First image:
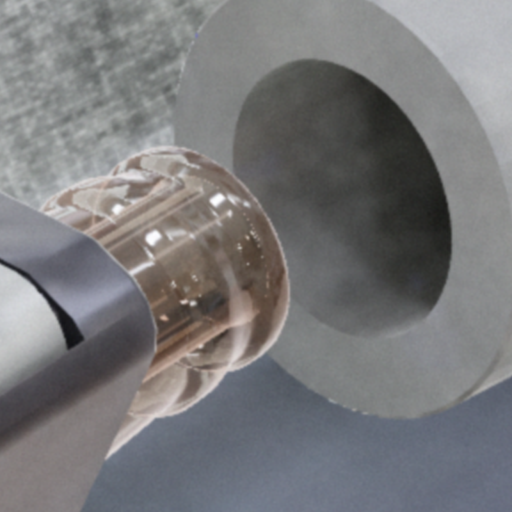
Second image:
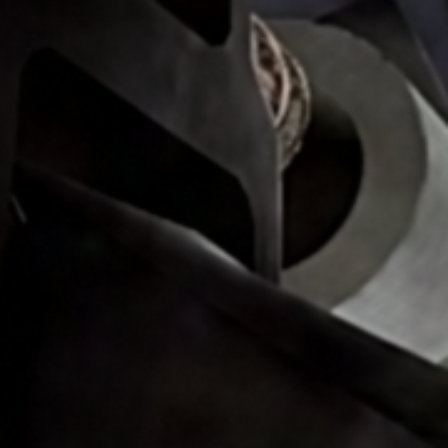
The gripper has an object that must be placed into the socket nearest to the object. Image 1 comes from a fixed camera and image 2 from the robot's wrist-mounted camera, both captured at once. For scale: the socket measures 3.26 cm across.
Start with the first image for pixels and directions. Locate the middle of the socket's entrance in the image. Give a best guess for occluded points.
(340, 199)

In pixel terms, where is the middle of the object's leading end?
(208, 248)

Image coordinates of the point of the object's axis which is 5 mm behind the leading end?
(177, 267)

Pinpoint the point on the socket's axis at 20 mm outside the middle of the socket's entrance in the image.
(215, 258)

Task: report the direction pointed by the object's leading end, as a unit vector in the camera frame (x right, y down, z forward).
[0.66, -0.40, 0.64]

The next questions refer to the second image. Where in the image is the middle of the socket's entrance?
(258, 174)

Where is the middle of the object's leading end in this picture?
(229, 122)

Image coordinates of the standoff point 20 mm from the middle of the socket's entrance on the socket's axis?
(209, 136)

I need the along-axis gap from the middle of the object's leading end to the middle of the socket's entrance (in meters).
0.0178

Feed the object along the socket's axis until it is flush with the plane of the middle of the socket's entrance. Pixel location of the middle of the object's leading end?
(271, 156)

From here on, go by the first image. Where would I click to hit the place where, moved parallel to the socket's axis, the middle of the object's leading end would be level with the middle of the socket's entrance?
(318, 197)

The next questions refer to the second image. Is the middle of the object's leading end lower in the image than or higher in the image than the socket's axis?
Higher

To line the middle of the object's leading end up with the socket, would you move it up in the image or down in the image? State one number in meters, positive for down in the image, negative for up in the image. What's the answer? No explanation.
+0.0023

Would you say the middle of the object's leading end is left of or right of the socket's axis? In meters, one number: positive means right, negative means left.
+0.0023

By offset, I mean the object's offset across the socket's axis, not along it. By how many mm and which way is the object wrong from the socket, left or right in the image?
2.3 mm right

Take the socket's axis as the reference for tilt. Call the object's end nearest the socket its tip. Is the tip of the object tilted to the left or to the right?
The tip is tilted to the right.

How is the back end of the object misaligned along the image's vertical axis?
Tilted up

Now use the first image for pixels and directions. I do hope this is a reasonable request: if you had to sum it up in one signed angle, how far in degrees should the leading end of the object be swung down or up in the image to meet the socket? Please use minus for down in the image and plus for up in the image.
-5°

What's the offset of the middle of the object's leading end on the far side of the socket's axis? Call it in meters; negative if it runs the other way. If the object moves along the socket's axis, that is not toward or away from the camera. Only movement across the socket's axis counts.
+0.0030

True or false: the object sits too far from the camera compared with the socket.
True

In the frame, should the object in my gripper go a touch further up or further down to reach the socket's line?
down

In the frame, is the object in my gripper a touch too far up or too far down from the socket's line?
up
